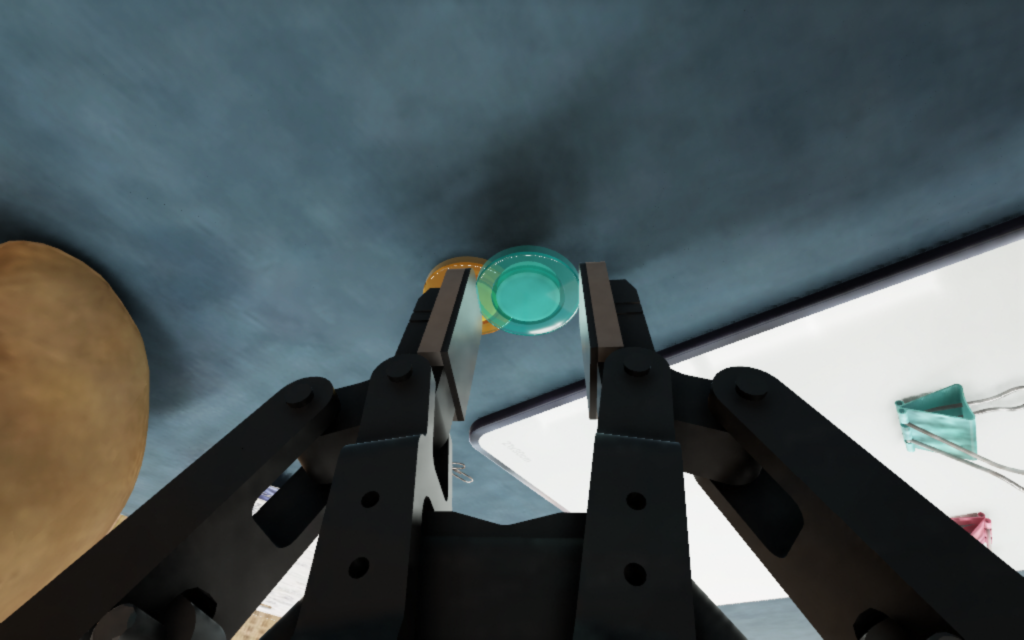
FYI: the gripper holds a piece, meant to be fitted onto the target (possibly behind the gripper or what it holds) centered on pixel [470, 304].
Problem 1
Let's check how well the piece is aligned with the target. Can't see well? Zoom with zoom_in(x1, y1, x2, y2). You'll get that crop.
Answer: zoom_in(350, 80, 720, 450)
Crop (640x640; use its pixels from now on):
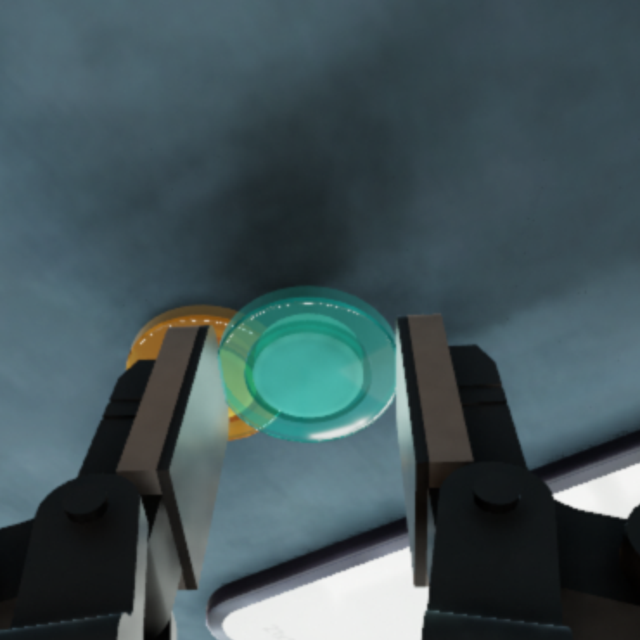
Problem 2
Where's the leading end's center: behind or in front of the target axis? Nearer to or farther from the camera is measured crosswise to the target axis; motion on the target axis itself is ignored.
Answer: in front
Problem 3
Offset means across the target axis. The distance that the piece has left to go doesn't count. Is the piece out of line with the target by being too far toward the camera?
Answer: Yes
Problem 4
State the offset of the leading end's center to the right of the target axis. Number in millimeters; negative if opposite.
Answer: 17
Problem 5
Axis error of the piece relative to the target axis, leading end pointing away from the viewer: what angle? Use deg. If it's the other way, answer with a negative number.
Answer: 1
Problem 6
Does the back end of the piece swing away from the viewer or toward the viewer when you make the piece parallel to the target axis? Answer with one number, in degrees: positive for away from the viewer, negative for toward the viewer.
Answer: 1
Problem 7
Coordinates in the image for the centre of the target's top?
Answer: (207, 388)
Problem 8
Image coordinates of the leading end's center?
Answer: (308, 356)
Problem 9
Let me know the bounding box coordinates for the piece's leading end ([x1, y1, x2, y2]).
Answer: [219, 280, 398, 421]
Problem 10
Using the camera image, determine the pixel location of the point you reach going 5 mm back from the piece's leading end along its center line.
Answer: (308, 375)
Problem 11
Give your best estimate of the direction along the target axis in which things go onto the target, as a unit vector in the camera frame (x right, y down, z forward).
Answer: [0.05, -0.70, 0.72]
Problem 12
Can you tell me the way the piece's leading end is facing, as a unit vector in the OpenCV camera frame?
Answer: [0.05, -0.68, 0.73]
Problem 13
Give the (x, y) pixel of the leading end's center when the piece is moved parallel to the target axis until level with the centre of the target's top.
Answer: (309, 342)
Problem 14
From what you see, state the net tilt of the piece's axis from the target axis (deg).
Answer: 1
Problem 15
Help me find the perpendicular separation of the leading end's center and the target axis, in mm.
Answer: 22
